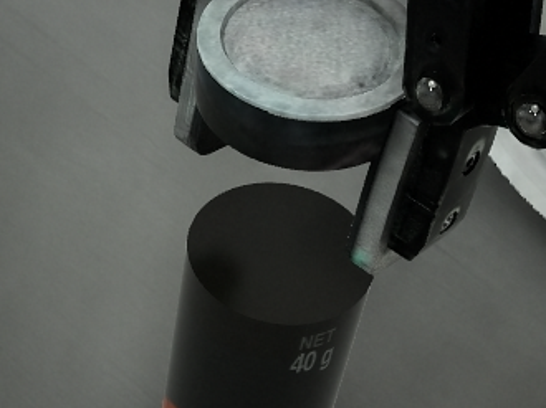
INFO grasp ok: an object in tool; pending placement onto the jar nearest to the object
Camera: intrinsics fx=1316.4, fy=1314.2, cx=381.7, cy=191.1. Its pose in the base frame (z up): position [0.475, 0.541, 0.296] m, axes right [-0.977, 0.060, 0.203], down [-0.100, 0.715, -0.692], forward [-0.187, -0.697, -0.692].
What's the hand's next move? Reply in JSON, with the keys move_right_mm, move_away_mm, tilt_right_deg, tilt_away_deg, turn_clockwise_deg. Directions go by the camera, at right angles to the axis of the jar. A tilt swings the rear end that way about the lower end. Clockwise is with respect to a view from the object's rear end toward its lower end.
{"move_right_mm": 2.1, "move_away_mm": 6.6, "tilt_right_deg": 5, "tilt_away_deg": 1, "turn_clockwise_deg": 0}
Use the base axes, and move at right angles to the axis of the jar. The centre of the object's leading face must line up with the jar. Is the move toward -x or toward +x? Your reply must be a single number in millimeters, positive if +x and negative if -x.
-3.1
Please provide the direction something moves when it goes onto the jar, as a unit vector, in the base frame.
[0.00, 0.00, -1.00]
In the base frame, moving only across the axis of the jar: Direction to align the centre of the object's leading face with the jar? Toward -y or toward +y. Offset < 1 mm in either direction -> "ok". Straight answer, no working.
-y
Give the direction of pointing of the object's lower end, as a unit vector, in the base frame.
[-0.08, 0.00, -1.00]
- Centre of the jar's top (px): [282, 250]
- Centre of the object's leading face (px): [307, 92]
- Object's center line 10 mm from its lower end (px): [311, 50]
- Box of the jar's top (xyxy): [187, 182, 375, 324]
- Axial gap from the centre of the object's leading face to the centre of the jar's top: 49.7 mm
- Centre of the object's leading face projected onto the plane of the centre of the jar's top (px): [267, 270]
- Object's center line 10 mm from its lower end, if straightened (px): [316, 50]
